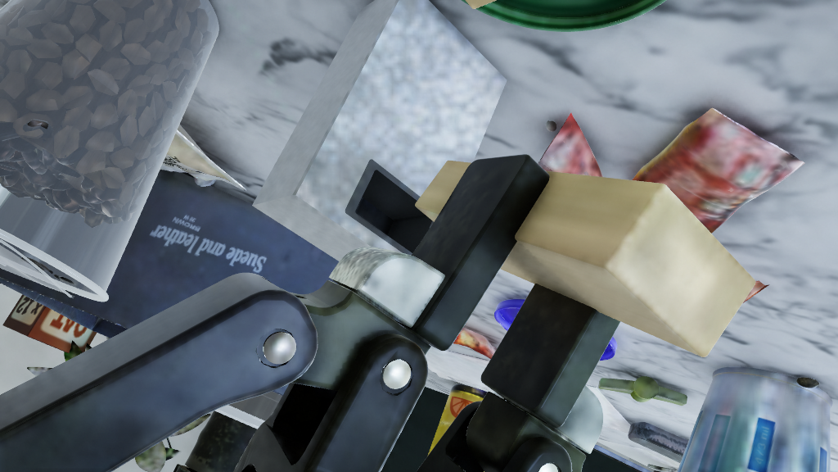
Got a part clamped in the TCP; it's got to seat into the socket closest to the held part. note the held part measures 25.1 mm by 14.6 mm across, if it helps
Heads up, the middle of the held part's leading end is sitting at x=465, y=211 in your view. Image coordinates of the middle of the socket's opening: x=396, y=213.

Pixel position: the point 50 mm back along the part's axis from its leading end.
x=580, y=244
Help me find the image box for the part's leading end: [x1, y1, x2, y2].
[413, 158, 513, 261]
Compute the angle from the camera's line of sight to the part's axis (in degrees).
26 deg
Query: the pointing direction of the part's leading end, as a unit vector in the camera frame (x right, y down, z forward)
[-0.35, -0.16, 0.92]
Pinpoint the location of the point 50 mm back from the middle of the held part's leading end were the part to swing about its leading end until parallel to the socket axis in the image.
x=638, y=187
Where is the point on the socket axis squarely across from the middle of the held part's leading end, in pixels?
x=473, y=201
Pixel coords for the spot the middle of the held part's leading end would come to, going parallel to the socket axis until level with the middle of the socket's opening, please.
x=388, y=222
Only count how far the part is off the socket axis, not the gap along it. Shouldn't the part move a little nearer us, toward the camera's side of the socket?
No
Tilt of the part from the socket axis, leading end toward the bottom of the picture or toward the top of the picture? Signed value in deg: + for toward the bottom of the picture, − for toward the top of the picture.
-10
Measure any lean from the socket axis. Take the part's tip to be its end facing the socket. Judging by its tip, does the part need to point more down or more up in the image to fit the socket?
down
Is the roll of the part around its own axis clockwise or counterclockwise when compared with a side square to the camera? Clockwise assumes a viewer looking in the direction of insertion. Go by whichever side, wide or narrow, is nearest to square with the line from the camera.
clockwise
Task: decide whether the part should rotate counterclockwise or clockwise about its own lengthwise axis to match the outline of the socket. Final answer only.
counterclockwise
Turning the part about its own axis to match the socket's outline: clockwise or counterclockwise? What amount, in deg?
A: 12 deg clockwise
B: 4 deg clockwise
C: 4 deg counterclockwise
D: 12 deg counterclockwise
C
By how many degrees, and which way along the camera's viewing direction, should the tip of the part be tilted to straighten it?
19° toward the camera
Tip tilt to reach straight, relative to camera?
19° toward the camera.
